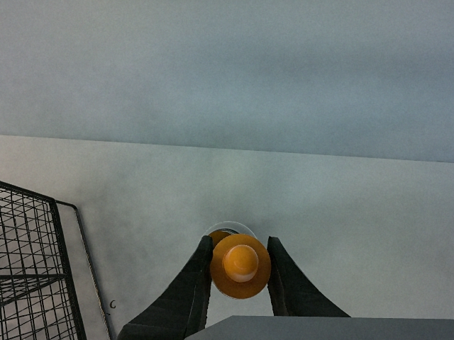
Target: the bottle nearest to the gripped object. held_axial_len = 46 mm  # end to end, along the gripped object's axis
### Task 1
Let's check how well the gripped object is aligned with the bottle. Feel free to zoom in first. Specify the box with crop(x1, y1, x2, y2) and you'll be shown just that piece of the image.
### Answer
crop(180, 170, 350, 340)
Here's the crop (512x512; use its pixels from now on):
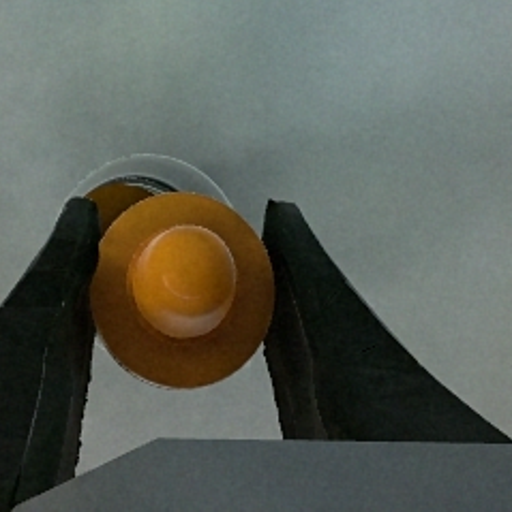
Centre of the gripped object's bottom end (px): [177, 293]
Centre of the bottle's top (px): [119, 249]
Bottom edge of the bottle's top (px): [118, 319]
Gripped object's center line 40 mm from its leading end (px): [191, 274]
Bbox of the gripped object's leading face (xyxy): [90, 205, 263, 390]
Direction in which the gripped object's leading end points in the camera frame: [0.00, 0.42, 0.91]
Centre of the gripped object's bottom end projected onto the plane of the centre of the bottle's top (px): [179, 291]
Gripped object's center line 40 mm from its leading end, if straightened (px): [166, 305]
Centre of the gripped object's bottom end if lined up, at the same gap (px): [114, 248]
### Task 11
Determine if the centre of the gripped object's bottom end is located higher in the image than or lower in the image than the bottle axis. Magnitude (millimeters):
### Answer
Lower, 8 mm
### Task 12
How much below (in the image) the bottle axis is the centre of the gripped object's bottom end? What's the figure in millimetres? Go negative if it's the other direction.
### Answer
8
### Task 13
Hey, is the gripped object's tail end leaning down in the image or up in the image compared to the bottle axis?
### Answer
Up
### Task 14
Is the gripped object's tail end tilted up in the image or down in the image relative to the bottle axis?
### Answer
Up
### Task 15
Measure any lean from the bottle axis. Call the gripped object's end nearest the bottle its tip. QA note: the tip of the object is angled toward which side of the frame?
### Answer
Left
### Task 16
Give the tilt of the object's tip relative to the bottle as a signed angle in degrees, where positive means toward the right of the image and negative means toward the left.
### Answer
-5°
